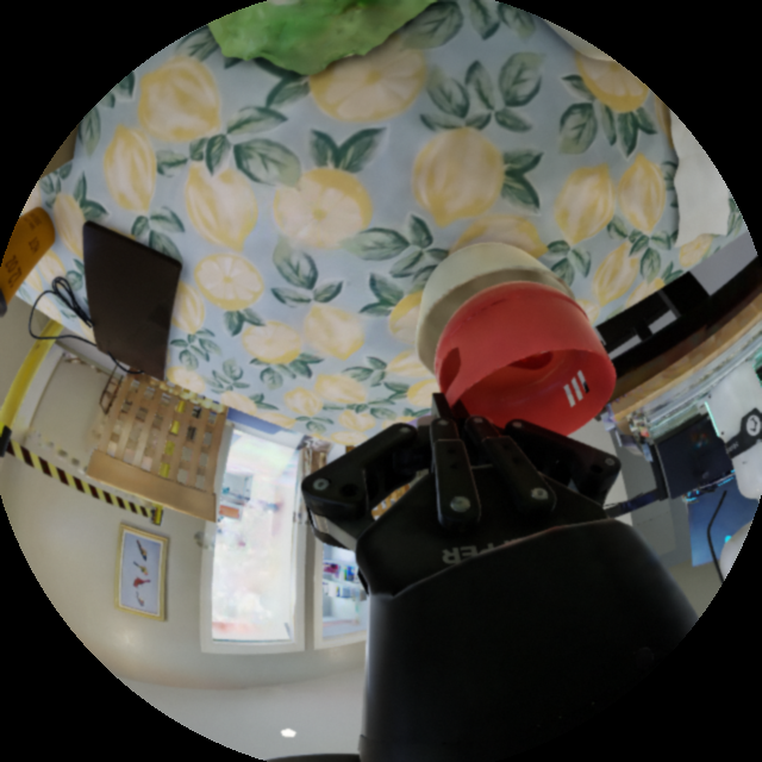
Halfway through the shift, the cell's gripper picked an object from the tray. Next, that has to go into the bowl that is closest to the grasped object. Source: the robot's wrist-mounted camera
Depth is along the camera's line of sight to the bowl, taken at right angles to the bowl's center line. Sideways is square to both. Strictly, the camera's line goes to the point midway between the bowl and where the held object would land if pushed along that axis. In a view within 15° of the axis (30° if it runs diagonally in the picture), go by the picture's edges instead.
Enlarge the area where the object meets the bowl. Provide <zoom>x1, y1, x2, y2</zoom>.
<zoom>310, 130, 650, 470</zoom>
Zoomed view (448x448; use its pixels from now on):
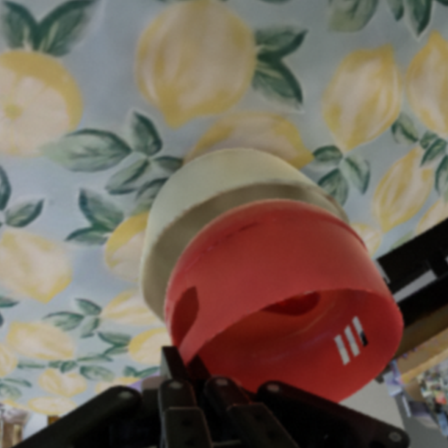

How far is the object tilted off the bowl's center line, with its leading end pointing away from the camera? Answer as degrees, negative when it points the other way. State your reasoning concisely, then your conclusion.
If it were straight, the object would be seen about 52° from end-on
It's seen about 47° from end-on
Its rear end leans 52 - 47 = 5° toward the camera, so its leading end points away from the camera
Final answer: 5

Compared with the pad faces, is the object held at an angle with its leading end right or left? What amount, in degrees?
right, 1°

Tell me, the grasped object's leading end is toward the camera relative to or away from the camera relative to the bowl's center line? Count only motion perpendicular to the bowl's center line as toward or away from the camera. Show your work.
Leading end at (261, 275), bowl at (251, 275)
Gap along the axis ≈ 12.2 mm
Pushed straight in, it lands at (255, 260)
Its miss has a component of 12.5 px toward the camera
Scale that way ≈ 1.01 px/mm
Offset = 12.5 / 1.01 = 12.4 mm
Final answer: toward
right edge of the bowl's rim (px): (349, 237)
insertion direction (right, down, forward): [-0.01, -0.83, 0.56]
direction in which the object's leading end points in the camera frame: [0.04, -0.78, 0.62]
